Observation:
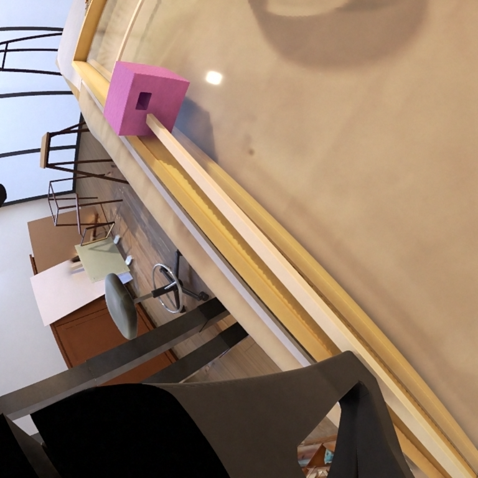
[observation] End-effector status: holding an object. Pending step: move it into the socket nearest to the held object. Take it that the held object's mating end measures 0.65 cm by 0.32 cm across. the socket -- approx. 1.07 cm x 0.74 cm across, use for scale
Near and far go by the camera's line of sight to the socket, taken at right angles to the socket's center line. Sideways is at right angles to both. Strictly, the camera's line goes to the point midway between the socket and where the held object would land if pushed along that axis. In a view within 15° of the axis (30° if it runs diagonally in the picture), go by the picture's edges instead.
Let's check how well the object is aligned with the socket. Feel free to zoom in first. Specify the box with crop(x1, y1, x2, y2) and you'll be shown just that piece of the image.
crop(90, 60, 190, 160)
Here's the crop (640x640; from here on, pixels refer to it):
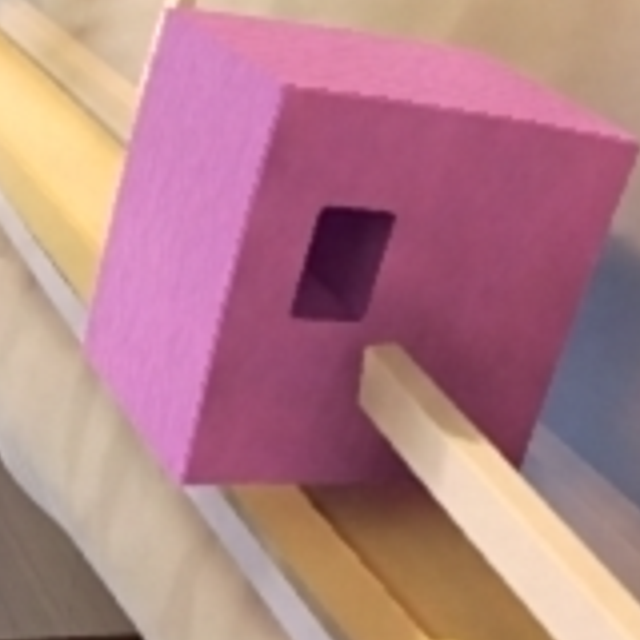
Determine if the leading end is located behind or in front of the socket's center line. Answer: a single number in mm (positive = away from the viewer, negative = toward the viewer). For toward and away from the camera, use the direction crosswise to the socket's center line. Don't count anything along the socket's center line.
10.0
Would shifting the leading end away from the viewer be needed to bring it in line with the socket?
No
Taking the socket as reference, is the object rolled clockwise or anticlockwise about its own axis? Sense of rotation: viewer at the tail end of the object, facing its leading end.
Anticlockwise
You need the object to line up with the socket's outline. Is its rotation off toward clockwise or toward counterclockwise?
It's off toward counterclockwise.
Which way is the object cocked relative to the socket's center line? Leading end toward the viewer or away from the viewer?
Away
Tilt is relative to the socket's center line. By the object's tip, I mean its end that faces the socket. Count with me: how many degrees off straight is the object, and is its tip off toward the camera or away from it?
3 degrees, away from the camera.
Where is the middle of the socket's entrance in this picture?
(342, 264)
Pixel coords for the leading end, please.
(377, 373)
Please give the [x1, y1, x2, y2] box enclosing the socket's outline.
[287, 204, 398, 322]
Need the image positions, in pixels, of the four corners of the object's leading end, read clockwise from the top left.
(364, 345), (398, 342), (390, 401), (357, 405)
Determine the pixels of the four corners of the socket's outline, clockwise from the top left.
(321, 204), (398, 211), (363, 322), (287, 319)
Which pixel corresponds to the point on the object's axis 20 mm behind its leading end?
(467, 466)
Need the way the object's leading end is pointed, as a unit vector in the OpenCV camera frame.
[-0.60, -0.70, 0.39]
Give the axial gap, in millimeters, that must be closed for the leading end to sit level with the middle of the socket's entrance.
1.9 mm
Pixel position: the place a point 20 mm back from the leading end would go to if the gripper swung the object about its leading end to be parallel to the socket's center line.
(476, 470)
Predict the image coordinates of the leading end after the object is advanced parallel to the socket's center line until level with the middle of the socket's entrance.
(369, 365)
